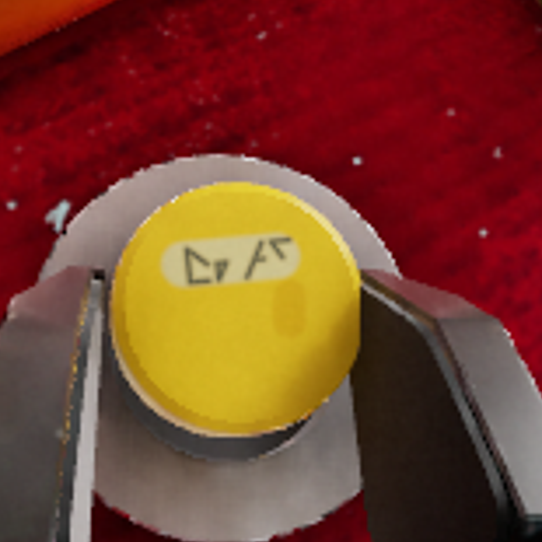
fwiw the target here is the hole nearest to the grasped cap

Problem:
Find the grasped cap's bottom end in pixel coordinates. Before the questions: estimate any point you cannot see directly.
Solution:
[229, 318]
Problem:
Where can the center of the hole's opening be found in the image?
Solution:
[229, 341]
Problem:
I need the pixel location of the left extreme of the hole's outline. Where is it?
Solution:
[109, 340]
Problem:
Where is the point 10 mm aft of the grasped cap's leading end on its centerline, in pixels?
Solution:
[239, 306]
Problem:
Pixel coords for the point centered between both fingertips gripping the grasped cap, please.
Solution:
[232, 284]
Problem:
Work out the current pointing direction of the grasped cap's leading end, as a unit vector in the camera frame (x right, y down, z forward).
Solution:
[-0.03, 0.28, 0.96]
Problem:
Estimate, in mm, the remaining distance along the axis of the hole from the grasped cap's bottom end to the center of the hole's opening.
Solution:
Can't tell exactly from nearly end-on: about 0 to 5 mm. A look from the side would help.
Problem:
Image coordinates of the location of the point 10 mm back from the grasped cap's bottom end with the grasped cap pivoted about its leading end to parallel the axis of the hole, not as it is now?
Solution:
[244, 301]
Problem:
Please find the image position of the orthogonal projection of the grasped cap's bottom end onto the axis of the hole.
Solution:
[233, 337]
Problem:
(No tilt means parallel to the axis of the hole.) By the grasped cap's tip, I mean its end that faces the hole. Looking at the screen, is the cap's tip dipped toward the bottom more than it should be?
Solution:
No
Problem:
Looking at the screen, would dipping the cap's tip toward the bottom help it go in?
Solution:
Yes
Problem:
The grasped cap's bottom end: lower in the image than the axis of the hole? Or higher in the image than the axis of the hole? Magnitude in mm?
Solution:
Higher, 2.6 mm
